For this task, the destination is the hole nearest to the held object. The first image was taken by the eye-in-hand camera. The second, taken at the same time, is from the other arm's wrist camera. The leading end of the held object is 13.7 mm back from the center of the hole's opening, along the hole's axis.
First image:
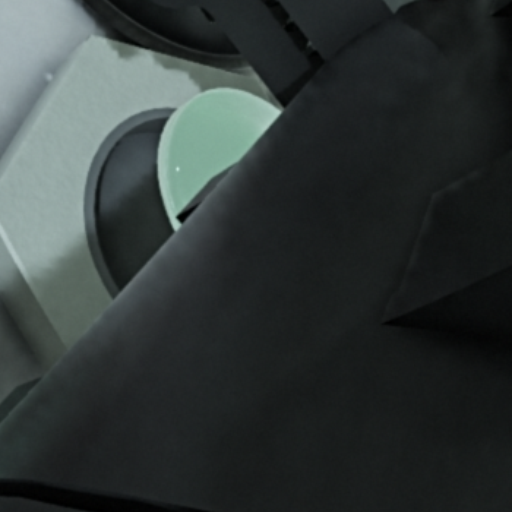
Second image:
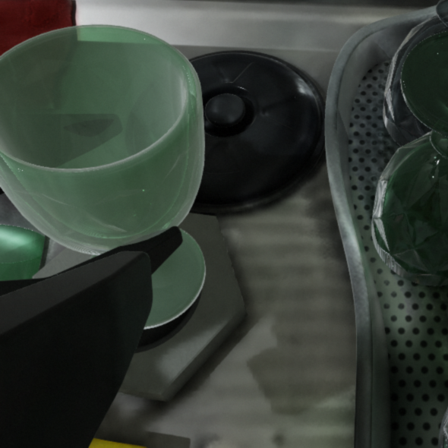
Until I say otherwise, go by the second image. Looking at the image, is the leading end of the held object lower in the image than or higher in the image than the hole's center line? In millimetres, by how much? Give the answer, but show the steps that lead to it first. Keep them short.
Leading end at (147, 275), hole at (137, 290)
Gap along the axis ≈ 13.7 mm
Pushed straight in, it lands at (153, 284)
Its miss has a component of 6.4 px toward the top of the picture
Scale that way ≈ 1.64 px/mm
Offset = 6.4 / 1.64 = 3.9 mm
Answer: 3.9 mm higher
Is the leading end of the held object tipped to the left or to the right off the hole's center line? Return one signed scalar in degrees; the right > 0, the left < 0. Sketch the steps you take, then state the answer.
Leading end at (147, 275)
50 mm back along its center line: (132, 230)
If it were straight, that would be at (121, 237)
The difference has a component of 9.1 px to the right
At about 1.99 px/mm, that's 9.1 / 1.99 = 4.6 mm
Its tail end leans asin(4.6 / 50) = 5° that way, so its leading end points to the left
Answer: -5
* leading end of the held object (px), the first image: (252, 201)
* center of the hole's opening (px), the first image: (203, 230)
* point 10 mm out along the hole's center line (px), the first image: (225, 219)
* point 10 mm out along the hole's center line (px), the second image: (132, 284)
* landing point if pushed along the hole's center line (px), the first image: (222, 215)
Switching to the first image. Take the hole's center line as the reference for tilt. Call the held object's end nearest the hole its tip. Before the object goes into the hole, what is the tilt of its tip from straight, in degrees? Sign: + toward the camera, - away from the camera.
+6°
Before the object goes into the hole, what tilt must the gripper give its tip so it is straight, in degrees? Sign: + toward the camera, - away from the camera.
-6°
